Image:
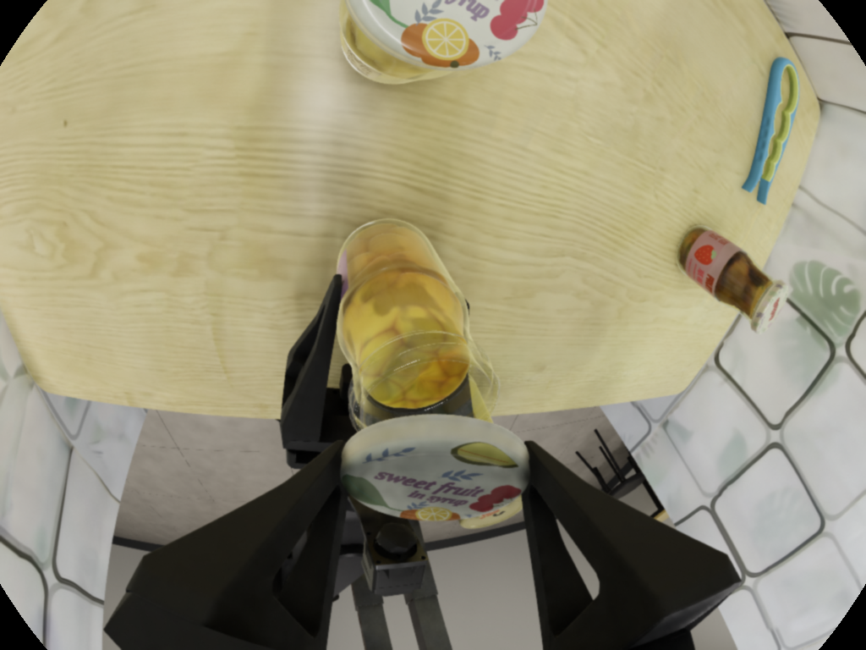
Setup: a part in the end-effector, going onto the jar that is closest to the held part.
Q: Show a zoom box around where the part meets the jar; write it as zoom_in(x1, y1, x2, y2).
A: zoom_in(300, 260, 630, 590)
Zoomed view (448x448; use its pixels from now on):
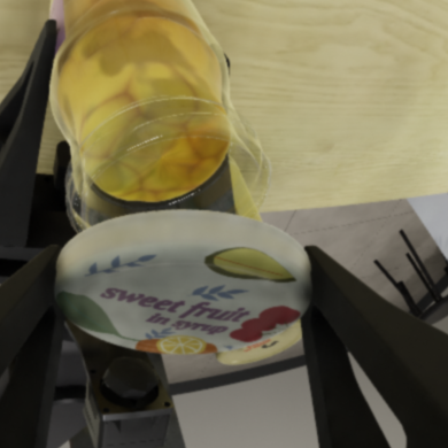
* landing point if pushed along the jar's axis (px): [164, 215]
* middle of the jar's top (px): [175, 209]

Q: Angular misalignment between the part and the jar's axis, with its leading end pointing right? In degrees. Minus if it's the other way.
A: 14

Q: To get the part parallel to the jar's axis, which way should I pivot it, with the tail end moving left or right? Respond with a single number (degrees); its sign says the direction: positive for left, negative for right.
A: -14
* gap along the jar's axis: 20.7 mm

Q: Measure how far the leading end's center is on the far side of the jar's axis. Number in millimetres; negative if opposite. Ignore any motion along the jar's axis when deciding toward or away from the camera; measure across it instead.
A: 1.1

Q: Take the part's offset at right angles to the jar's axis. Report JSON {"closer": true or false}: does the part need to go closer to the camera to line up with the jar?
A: {"closer": true}
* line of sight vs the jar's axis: 54°
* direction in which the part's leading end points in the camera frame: [0.01, -0.62, 0.78]
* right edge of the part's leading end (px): [310, 269]
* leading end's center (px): [183, 282]
